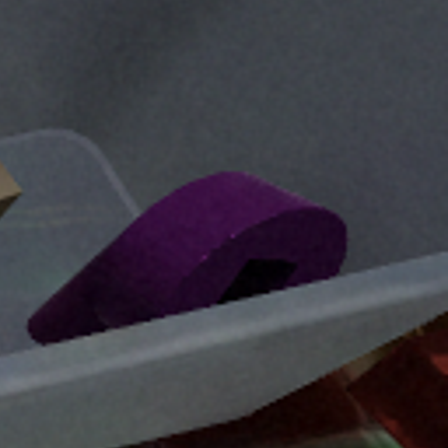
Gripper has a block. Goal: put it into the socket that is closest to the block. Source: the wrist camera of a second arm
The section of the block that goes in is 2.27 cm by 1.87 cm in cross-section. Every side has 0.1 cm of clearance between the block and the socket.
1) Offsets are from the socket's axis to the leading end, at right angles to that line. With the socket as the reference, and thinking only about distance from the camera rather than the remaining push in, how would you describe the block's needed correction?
Further from the camera
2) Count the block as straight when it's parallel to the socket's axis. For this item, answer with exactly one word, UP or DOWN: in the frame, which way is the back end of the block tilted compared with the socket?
DOWN
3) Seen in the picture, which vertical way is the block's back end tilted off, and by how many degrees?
Down, 14°
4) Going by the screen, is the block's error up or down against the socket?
The error is up on the screen.
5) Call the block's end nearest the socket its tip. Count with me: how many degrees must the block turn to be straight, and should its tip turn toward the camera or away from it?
13 degrees, away from the camera.
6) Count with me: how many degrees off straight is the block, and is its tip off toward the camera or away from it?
13 degrees, toward the camera.
